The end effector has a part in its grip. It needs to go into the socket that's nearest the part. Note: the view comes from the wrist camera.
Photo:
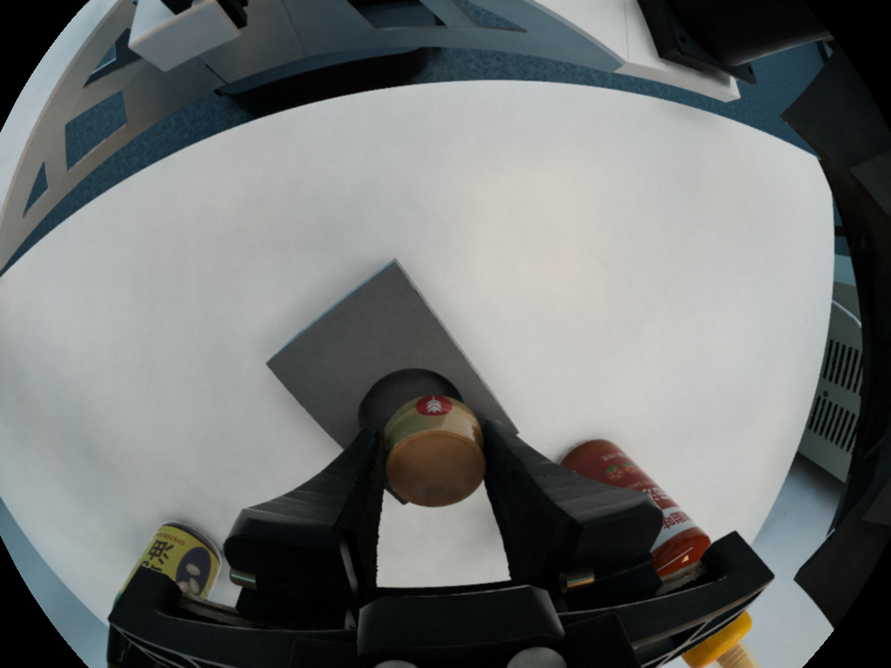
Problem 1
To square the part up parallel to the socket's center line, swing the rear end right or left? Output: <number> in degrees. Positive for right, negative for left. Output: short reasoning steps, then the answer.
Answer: Leading end at (432, 437)
20 mm back along its center line: (435, 469)
If it were straight, that would be at (439, 469)
The difference has a component of 3.3 px left
At about 3.12 px/mm, that's 3.3 / 3.12 = 1.1 mm
Its rear end leans asin(1.1 / 20) = 3° that way, so its leading end points right
So: 3

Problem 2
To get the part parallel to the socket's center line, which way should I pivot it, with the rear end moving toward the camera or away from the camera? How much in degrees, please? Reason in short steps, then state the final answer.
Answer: If it were straight, the part would be seen about 33° from end-on
It's seen about 32° from end-on
Its rear end leans 33 - 32 = 1° toward the camera, so its leading end points away from the camera
So: away, 1°

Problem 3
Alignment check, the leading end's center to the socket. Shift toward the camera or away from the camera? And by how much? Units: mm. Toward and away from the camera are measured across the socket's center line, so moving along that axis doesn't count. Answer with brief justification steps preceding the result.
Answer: Leading end at (432, 437), socket at (412, 419)
Gap along the axis ≈ 3.4 mm
Pushed straight in, it lands at (431, 432)
Its miss has a component of 15.8 px away from the camera
Scale that way ≈ 2.27 px/mm
Offset = 15.8 / 2.27 = 7.0 mm
So: toward, 7.0 mm

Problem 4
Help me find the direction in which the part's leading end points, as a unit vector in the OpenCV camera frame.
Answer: [-0.08, -0.25, 0.96]

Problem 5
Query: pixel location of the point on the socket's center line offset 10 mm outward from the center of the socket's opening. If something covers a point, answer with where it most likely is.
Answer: (414, 433)

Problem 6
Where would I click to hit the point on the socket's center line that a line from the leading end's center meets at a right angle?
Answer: (413, 424)
